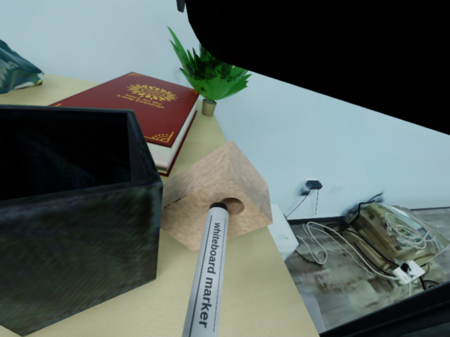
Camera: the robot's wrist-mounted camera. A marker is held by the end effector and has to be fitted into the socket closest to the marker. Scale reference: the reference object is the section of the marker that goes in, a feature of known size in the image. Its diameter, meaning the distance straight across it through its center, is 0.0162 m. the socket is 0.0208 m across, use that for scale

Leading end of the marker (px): [218, 207]
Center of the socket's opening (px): [231, 206]
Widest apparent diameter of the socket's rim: 26 px
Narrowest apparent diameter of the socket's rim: 17 px
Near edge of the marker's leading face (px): [219, 201]
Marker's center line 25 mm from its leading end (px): [214, 235]
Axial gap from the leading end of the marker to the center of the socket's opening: 5.0 mm
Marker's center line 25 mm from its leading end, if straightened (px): [214, 235]
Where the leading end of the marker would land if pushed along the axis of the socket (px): [219, 203]
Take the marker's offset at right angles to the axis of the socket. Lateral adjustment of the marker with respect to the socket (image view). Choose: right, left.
Right
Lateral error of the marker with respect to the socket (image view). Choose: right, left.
Left
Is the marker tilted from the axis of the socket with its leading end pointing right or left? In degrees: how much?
1° left
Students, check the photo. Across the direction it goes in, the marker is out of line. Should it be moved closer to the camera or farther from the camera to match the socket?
Farther
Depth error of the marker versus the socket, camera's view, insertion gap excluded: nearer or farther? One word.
nearer
